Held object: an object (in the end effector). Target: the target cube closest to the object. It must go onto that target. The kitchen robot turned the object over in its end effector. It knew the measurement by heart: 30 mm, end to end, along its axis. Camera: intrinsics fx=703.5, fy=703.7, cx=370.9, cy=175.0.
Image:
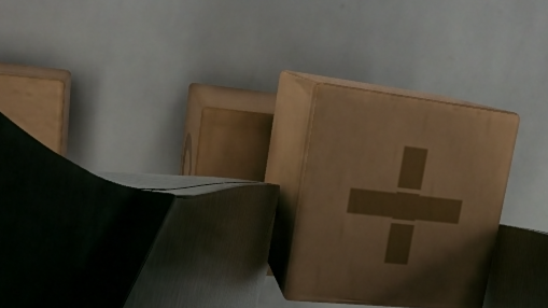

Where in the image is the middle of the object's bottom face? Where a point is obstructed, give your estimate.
(350, 166)
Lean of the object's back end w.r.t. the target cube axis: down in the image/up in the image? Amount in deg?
4° up
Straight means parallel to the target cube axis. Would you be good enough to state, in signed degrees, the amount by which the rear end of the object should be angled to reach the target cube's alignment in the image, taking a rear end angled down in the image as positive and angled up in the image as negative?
+4°
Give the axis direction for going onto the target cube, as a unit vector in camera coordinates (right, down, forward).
[-0.31, -0.26, 0.91]
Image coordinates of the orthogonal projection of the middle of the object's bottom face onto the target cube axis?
(282, 204)
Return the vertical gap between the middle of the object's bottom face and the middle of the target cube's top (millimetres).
3
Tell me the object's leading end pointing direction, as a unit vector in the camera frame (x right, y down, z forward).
[-0.28, -0.19, 0.94]
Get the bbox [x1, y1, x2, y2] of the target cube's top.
[182, 105, 372, 280]
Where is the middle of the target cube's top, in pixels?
(278, 199)
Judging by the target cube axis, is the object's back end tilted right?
No
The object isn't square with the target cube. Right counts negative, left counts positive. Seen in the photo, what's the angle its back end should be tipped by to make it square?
-2°
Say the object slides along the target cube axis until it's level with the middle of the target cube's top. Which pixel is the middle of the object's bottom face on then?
(345, 161)
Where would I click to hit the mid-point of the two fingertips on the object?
(379, 221)
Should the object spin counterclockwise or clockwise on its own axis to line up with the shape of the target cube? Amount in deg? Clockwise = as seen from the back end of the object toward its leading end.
1° counterclockwise
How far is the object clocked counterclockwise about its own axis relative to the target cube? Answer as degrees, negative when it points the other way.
-1
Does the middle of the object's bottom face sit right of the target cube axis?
Yes
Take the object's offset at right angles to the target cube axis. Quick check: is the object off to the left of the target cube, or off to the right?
It's off to the right.
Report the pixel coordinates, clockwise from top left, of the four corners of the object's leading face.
(279, 69), (443, 95), (414, 253), (255, 239)
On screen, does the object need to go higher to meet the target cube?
No
